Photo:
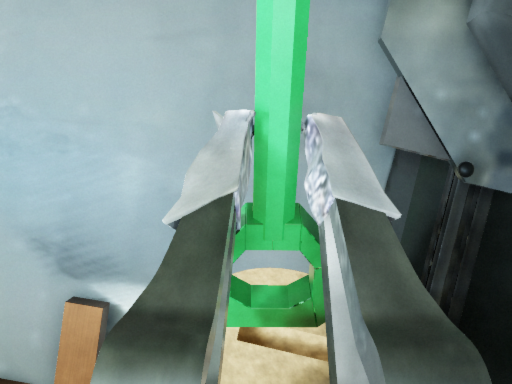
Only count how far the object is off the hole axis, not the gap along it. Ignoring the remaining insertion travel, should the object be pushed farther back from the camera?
Yes.
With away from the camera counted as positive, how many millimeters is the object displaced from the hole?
-15.3 mm
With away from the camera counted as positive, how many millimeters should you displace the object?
15.3 mm
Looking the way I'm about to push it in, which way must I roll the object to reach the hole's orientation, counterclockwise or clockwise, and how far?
Clockwise, 9.0°.
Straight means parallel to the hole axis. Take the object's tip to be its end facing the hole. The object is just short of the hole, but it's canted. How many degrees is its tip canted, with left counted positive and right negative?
-8.6°
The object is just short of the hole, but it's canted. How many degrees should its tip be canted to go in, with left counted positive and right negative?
+8.6°
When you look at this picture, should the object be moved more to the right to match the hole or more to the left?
right
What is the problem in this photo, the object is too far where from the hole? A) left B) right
A
